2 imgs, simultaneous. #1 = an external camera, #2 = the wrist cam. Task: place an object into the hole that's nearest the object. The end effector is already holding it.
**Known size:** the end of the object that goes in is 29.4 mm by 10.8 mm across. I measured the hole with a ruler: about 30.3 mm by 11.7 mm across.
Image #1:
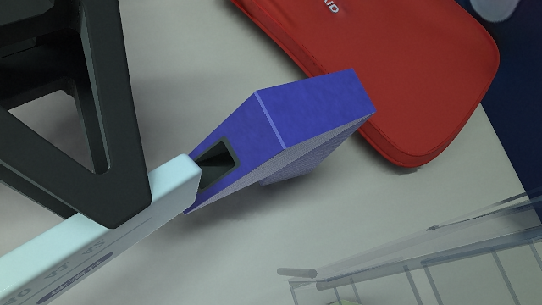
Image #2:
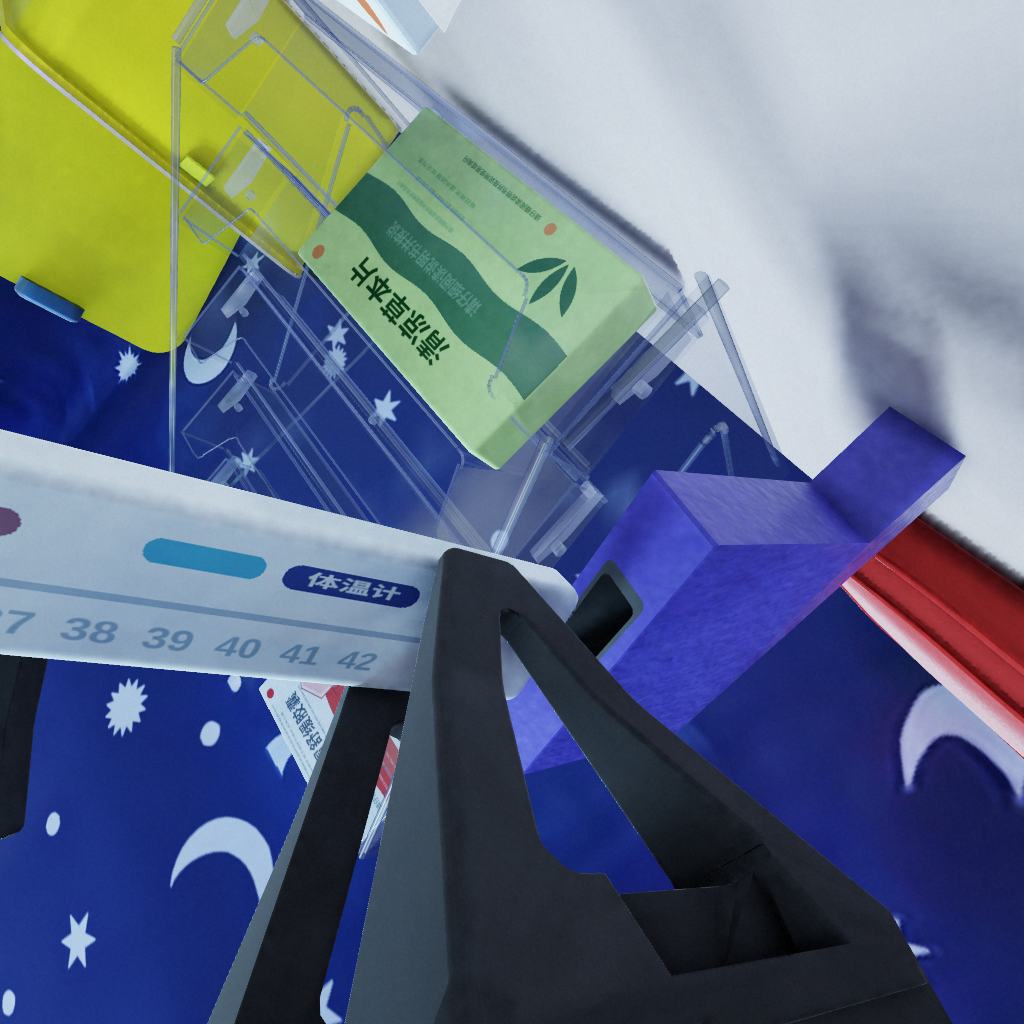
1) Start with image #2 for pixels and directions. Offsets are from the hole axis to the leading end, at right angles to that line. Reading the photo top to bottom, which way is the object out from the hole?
Toward the top
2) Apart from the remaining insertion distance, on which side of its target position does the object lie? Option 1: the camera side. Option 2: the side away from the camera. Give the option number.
2
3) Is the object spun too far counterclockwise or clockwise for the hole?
Counterclockwise
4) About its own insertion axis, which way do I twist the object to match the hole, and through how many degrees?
Clockwise, through 16 degrees.
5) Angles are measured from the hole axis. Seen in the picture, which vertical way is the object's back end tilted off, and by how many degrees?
Up, 12°
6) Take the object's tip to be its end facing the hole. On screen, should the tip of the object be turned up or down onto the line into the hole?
up
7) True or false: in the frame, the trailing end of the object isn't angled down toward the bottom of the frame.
True
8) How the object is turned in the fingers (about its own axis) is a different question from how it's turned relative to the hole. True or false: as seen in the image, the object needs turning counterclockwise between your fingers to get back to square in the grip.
False
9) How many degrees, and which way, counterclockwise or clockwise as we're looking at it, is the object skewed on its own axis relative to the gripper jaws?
19 degrees counterclockwise
